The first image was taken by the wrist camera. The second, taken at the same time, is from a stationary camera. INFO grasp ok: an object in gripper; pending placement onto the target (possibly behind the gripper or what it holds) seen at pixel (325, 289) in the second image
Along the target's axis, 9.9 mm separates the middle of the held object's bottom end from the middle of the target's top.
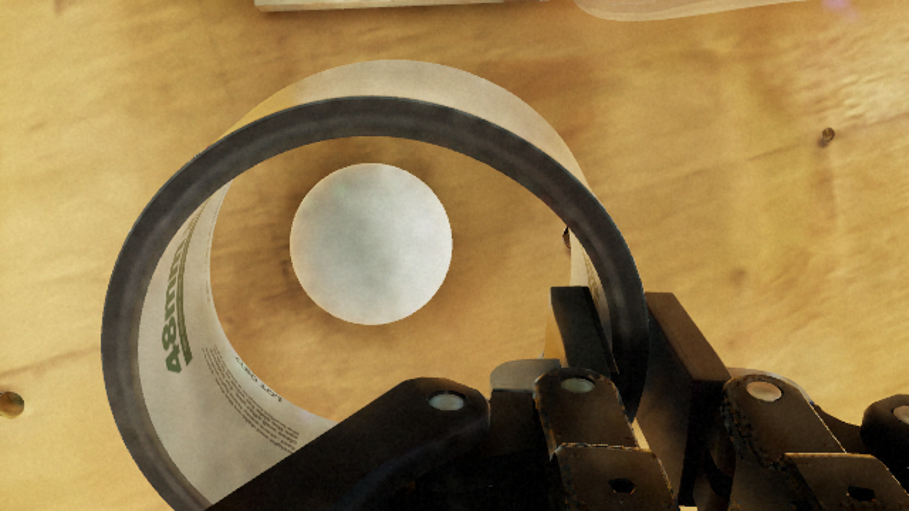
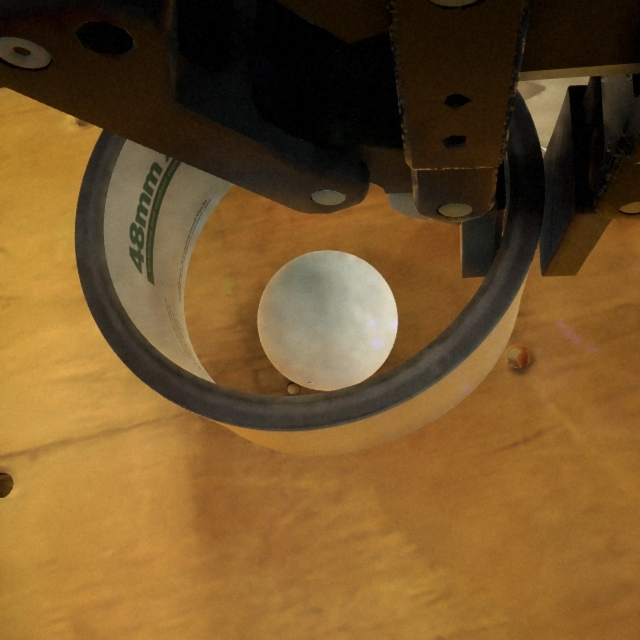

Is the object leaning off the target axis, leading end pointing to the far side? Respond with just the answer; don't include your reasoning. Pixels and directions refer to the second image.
Yes

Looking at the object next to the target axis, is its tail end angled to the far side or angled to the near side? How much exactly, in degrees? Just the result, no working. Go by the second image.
8° to the near side

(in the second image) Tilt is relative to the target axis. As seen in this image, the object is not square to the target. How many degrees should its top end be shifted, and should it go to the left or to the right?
8 degrees, to the right

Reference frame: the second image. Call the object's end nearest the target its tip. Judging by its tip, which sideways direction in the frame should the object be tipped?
Left

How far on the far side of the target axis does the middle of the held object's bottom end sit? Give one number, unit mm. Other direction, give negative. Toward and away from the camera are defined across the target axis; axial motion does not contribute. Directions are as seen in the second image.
-0.5

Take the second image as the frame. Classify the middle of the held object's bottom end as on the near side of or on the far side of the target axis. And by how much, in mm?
0.5 mm to the near side

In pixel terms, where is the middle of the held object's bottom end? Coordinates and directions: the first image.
[388, 267]

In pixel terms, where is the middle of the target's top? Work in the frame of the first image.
[376, 257]

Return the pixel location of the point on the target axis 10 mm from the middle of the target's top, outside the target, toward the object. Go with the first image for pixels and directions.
[378, 265]

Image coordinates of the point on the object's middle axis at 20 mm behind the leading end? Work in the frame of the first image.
[381, 300]

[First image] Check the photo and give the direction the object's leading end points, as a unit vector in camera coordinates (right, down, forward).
[0.00, -0.31, 0.95]

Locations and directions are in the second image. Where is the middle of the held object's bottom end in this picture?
[332, 273]

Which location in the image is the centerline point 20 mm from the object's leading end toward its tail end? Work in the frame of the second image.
[318, 244]

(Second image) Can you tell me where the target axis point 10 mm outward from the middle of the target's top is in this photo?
[324, 272]

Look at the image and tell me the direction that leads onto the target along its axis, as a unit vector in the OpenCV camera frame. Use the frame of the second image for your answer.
[0.03, 0.42, 0.91]

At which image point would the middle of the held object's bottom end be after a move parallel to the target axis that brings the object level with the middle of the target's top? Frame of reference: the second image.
[333, 291]

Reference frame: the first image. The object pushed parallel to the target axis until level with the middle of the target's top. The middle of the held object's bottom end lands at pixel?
[385, 259]
